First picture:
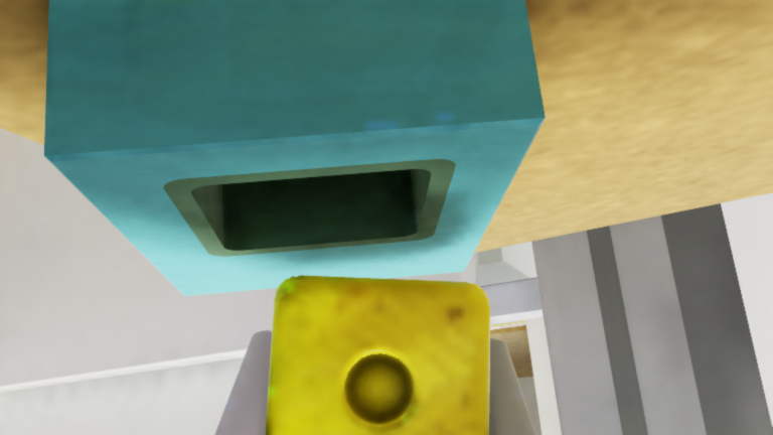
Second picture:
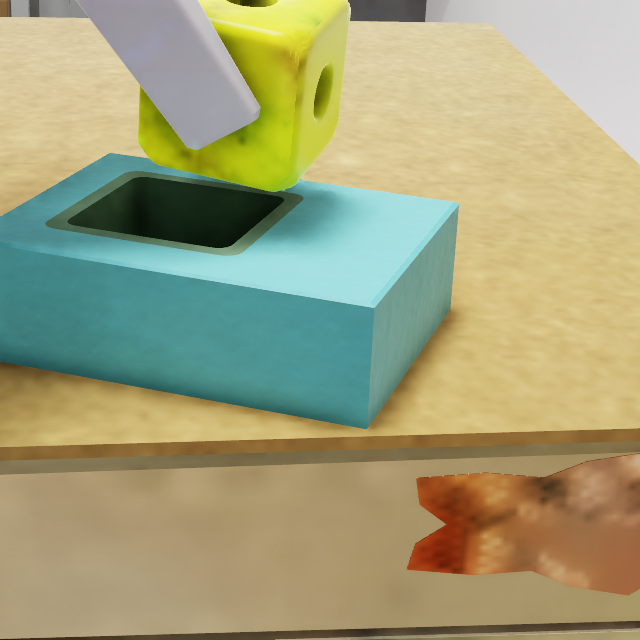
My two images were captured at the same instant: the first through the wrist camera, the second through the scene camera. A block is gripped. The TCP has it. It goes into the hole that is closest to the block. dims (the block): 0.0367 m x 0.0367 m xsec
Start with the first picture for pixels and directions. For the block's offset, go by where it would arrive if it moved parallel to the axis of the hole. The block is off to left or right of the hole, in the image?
Right
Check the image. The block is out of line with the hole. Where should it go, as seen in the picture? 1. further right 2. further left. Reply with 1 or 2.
2
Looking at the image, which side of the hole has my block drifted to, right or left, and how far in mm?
Right, 10.8 mm
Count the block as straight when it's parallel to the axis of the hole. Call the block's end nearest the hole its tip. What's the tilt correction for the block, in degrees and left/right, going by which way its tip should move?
8° left
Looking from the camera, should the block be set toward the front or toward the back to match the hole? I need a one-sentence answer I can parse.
It should be set toward the front.
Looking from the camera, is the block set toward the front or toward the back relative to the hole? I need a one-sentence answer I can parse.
It is set toward the back.
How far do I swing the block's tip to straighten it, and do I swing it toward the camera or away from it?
6°, away from the camera
